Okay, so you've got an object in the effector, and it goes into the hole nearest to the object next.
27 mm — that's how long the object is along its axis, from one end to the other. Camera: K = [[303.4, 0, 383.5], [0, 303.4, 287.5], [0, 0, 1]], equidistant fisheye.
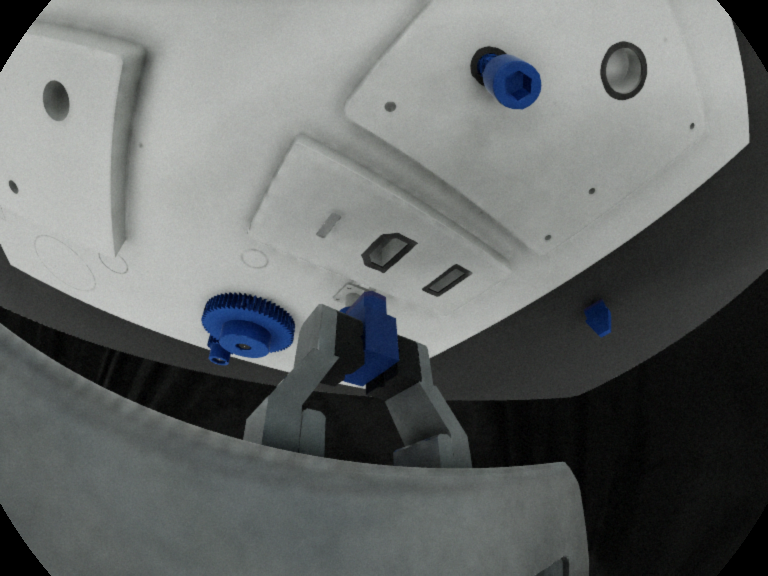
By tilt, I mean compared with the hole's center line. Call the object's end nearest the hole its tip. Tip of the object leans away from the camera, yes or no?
Yes
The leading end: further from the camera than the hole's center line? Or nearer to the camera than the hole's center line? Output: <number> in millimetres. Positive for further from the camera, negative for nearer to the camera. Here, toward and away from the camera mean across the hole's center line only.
-0.9
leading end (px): [364, 305]
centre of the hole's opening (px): [386, 252]
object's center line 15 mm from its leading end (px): [363, 339]
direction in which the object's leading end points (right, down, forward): [-0.04, -0.71, 0.70]
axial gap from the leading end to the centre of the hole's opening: 27.2 mm
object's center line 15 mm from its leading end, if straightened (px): [364, 342]
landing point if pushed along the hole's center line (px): [364, 251]
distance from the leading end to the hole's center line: 9.4 mm
